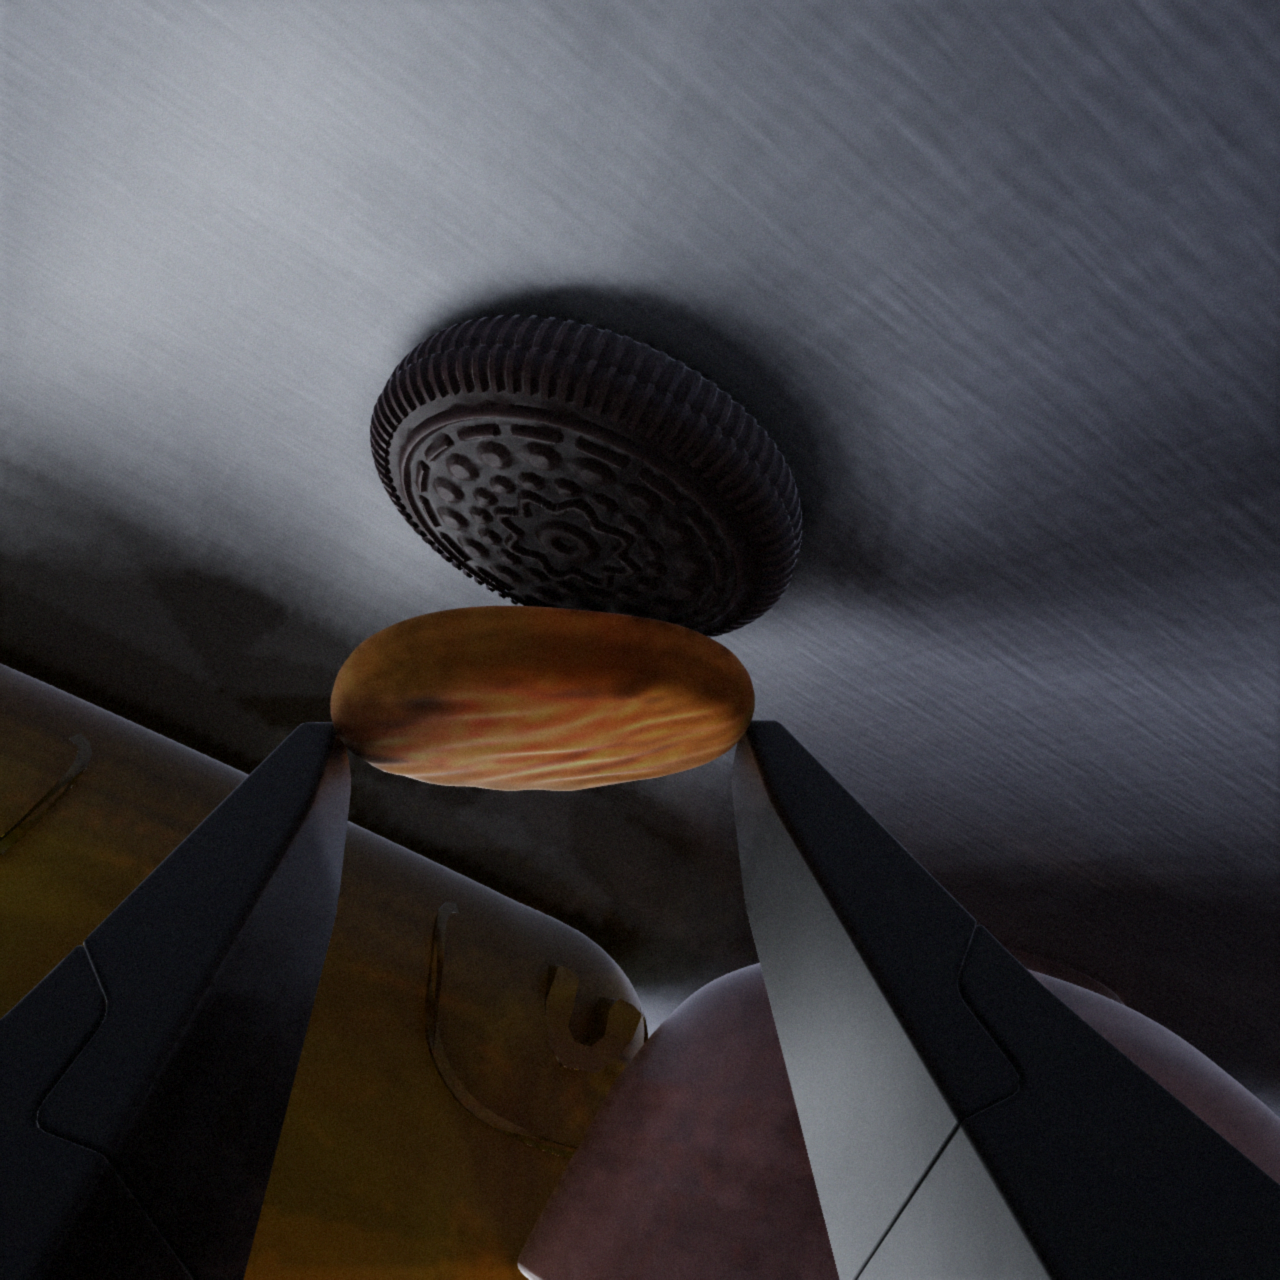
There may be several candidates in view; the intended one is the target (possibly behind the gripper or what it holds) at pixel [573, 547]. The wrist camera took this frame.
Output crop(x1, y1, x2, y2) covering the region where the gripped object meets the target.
crop(240, 160, 900, 820)
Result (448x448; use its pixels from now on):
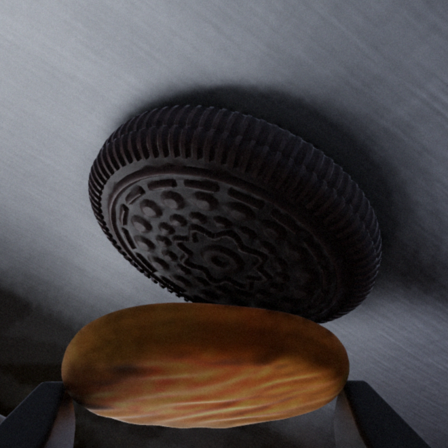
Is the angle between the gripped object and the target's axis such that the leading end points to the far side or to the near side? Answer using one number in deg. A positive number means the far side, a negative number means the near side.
-1
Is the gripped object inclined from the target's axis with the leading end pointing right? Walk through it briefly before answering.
Leading end at [205, 353]
10 mm back along its center line: [205, 416]
If it were straight, that would be at [182, 411]
The difference has a component of 23.6 px right
At about 6.75 px/mm, that's 23.6 / 6.75 = 3.5 mm
Its tail end leans asin(3.5 / 10) = 20° that way, so its leading end points left
=> No
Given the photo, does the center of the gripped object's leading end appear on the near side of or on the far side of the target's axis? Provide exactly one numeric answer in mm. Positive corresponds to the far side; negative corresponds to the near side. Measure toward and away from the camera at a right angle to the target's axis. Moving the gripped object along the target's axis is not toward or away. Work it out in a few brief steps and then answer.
Leading end at [205, 353], target at [226, 263]
Gap along the axis ≈ 9.1 mm
Pushed straight on, it lands at [224, 304]
Its miss has a component of 39.0 px to the far side
Scale that way ≈ 3.15 px/mm
Offset = 39.0 / 3.15 = 12.4 mm
=> 12.4
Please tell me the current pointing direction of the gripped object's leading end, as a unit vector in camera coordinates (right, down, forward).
[-0.04, -0.93, 0.38]
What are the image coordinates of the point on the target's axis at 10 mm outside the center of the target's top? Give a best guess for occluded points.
[202, 320]
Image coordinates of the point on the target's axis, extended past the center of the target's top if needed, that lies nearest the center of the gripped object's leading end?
[204, 315]
